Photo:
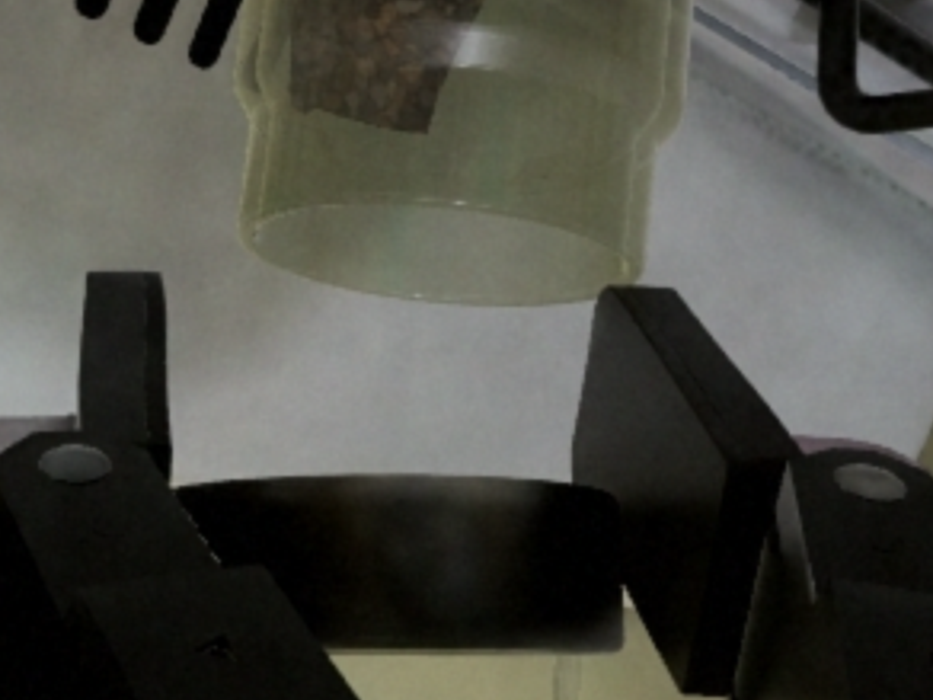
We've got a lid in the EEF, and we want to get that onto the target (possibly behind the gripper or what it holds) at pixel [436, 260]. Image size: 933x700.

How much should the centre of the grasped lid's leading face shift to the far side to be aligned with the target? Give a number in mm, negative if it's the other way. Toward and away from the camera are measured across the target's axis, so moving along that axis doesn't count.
0
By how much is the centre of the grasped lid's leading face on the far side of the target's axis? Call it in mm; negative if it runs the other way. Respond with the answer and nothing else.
0
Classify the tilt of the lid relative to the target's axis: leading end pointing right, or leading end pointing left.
Left
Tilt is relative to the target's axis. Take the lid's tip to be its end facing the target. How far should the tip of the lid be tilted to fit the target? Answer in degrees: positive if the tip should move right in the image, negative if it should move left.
+7°
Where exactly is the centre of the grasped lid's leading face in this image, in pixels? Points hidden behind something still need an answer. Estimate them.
(374, 498)
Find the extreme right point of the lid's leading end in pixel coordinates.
(616, 497)
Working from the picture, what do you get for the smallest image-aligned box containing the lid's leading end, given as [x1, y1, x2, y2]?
[141, 472, 617, 519]
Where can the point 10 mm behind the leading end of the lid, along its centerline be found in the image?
(376, 607)
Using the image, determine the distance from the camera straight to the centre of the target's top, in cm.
17.1 cm
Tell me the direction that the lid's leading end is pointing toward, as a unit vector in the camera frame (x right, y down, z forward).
[0.01, -0.98, 0.18]
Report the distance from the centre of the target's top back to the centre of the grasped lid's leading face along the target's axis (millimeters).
23 mm
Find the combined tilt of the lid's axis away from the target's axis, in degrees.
7°
